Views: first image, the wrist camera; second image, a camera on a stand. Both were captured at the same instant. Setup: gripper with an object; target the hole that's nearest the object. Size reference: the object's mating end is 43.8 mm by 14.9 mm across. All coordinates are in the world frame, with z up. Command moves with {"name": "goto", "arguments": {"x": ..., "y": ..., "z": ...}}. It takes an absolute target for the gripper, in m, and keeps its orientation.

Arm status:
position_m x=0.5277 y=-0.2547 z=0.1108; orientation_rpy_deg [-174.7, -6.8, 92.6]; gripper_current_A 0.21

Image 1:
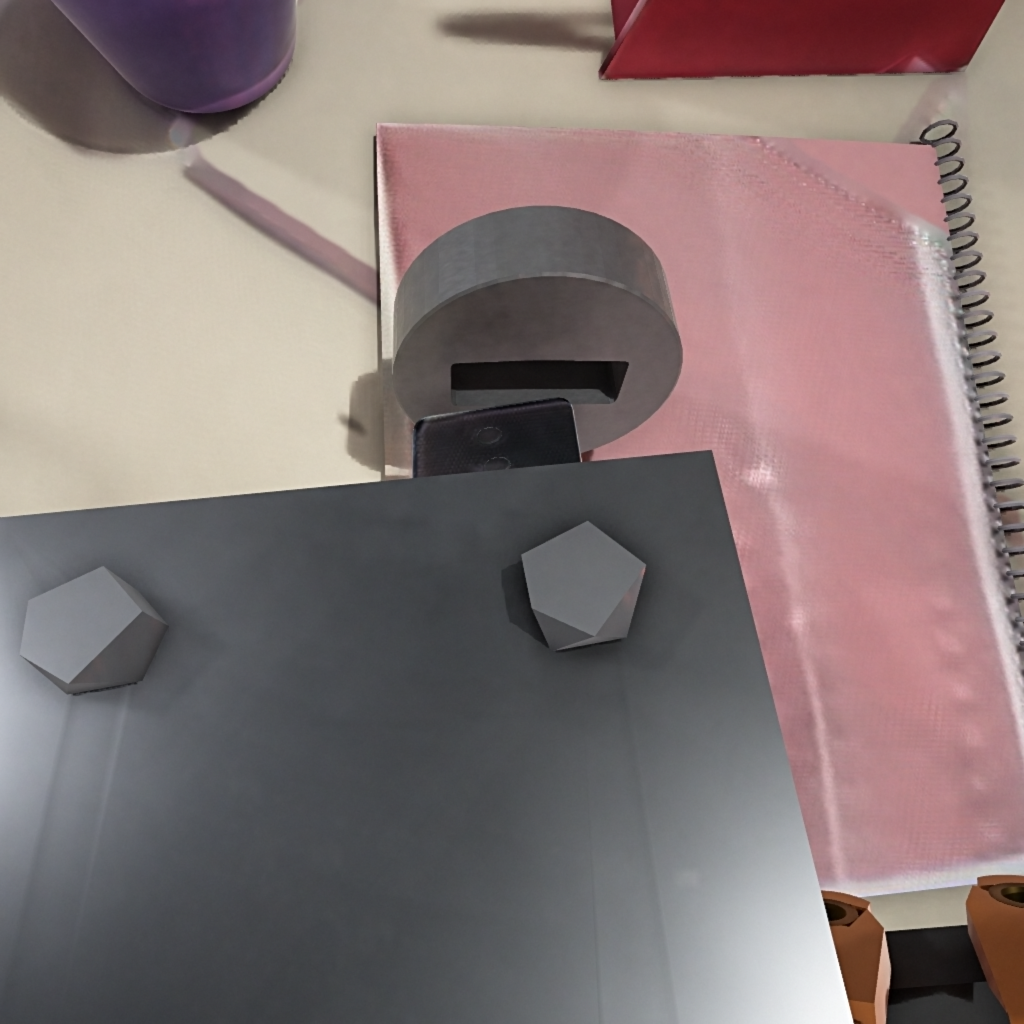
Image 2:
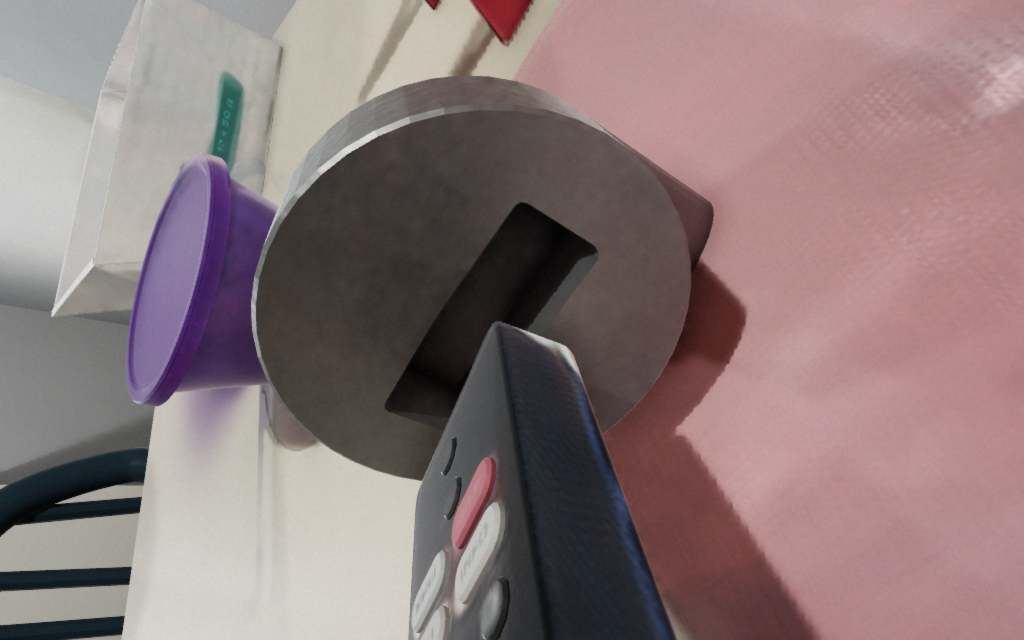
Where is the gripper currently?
x=0.5277 y=-0.2547 z=0.1108
